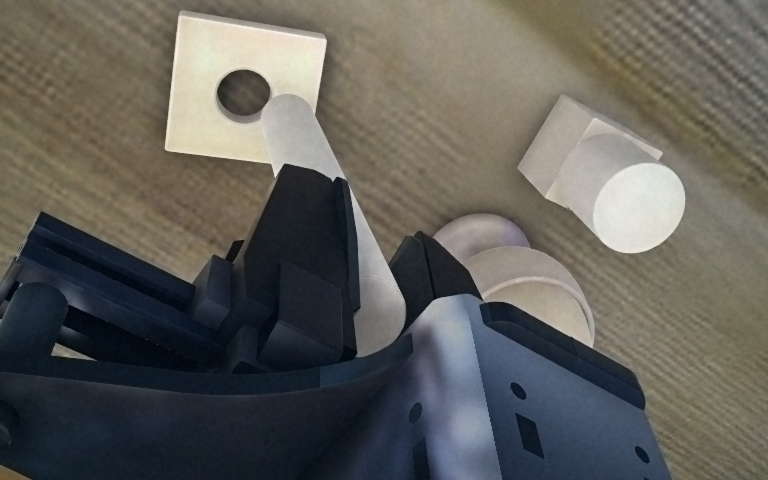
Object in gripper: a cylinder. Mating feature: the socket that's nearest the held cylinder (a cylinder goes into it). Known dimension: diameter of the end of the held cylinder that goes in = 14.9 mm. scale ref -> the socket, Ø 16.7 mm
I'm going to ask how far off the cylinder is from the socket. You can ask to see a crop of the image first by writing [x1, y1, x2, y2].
[180, 20, 370, 210]
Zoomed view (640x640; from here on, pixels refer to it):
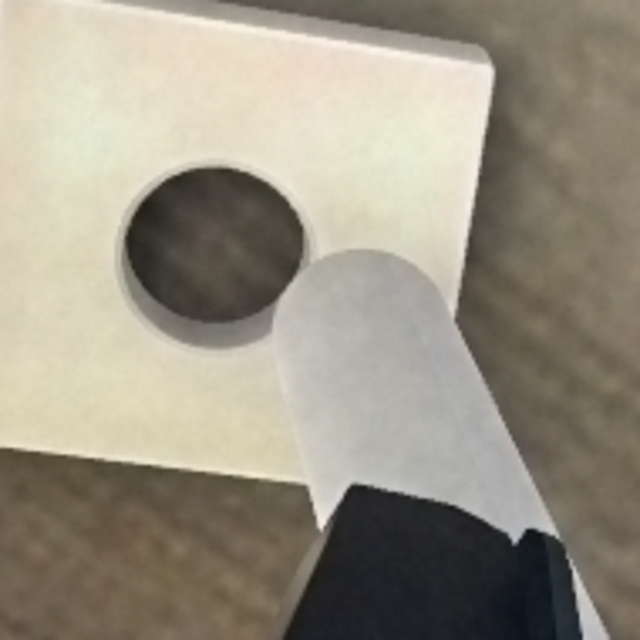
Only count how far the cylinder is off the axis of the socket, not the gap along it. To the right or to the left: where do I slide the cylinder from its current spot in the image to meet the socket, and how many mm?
To the left, 11.1 mm
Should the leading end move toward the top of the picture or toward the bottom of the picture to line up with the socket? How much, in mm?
Down, 2.5 mm
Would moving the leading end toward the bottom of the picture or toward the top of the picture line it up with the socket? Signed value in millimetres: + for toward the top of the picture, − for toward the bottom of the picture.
-2.5
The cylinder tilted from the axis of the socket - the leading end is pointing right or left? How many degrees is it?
Left, 1°
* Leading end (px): (362, 336)
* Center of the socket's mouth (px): (217, 259)
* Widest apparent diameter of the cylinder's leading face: 181 px
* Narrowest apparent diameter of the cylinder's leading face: 174 px
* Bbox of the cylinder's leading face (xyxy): [271, 247, 451, 422]
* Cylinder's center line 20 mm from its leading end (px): (383, 406)
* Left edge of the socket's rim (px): (122, 263)
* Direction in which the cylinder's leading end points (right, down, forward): [-0.18, -0.39, 0.90]
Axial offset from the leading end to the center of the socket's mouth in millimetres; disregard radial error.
Unclear when looking along the axis: roughly 18 to 48 mm. A side view would help.
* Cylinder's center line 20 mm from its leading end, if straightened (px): (380, 409)
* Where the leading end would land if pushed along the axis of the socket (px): (335, 228)
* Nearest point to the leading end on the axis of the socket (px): (227, 371)
